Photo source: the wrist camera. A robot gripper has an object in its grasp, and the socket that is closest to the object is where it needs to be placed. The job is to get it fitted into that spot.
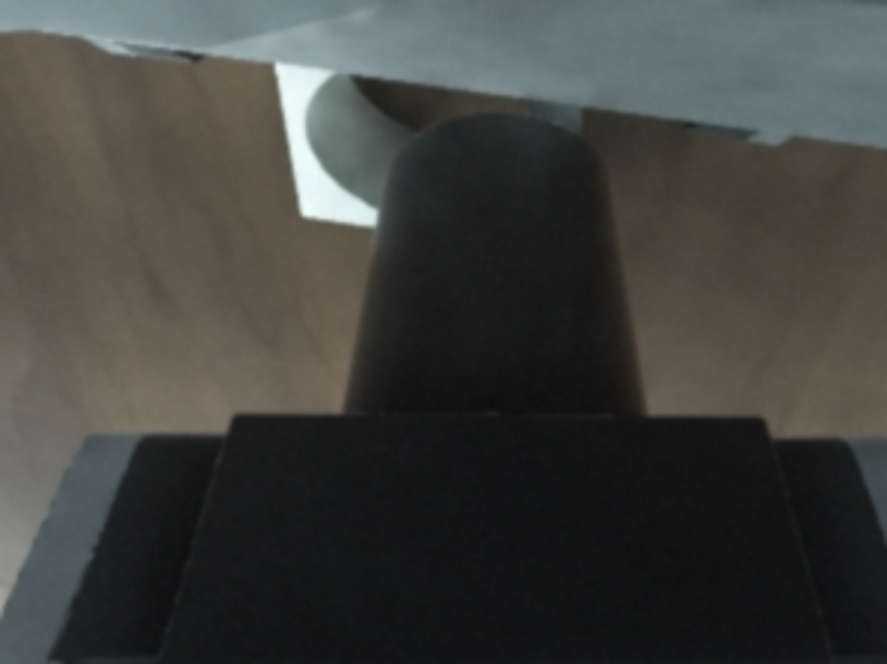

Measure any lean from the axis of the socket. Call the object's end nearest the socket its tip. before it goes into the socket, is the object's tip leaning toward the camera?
no
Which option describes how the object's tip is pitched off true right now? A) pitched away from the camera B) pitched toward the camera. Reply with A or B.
A
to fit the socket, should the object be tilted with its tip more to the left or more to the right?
right
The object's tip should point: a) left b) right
b
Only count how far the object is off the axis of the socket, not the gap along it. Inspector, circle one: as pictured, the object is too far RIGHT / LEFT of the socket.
Right
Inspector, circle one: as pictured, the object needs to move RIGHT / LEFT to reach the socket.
Left
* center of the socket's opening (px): x=427, y=150
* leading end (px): x=498, y=198
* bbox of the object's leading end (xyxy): [382, 109, 613, 275]
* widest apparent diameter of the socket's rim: 252 px
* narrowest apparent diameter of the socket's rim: 161 px
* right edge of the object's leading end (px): x=609, y=214
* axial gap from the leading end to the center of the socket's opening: 6.3 mm
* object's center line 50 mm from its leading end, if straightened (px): x=422, y=590
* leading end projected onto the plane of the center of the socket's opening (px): x=504, y=166
